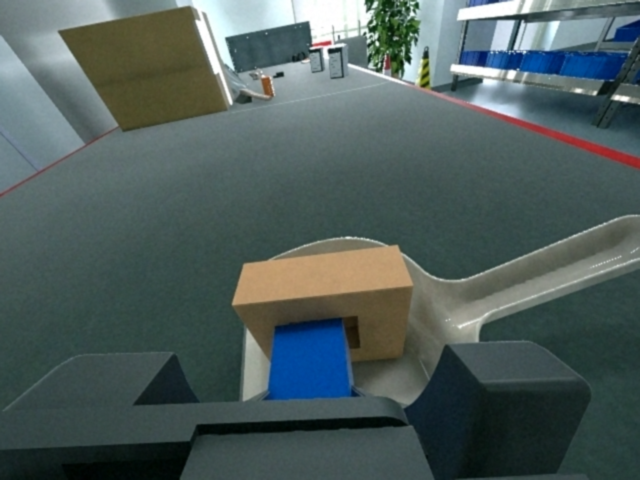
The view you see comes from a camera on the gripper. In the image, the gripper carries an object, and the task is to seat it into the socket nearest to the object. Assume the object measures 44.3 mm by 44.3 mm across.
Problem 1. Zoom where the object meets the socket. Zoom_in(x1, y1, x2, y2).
zoom_in(240, 270, 390, 420)
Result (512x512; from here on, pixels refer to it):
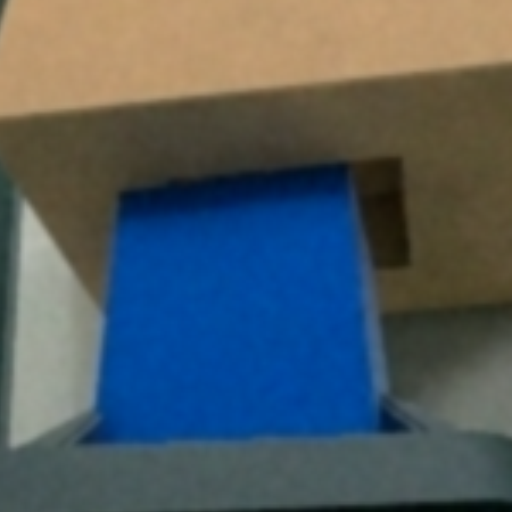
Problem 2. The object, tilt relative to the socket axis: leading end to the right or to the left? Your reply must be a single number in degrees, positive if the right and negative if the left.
-1
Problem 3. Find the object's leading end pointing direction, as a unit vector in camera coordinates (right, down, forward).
[-0.03, -0.65, 0.76]
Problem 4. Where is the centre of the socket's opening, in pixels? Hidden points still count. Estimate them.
[297, 226]
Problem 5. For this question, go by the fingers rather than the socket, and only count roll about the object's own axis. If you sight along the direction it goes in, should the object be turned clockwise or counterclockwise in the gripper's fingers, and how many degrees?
Clockwise, 12 degrees
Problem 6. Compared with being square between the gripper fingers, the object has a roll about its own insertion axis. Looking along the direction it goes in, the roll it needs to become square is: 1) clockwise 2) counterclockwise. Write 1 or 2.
1
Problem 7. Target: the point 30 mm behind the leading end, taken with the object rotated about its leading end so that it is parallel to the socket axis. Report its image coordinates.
[255, 393]
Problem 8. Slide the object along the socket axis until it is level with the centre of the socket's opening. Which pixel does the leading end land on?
[254, 228]
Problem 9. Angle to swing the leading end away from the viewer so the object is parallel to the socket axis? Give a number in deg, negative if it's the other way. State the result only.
0
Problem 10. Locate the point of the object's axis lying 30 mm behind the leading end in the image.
[257, 393]
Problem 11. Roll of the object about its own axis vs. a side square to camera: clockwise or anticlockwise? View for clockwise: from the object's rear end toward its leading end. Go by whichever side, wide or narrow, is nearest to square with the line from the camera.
Anticlockwise
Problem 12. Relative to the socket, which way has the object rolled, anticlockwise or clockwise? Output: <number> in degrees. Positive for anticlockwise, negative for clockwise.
2
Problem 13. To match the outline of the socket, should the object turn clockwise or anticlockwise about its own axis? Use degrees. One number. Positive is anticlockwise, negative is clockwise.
-2
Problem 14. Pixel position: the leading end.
[254, 232]
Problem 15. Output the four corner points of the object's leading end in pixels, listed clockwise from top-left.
[117, 191], [347, 160], [373, 268], [178, 291]
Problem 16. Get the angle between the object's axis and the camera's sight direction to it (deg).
63°
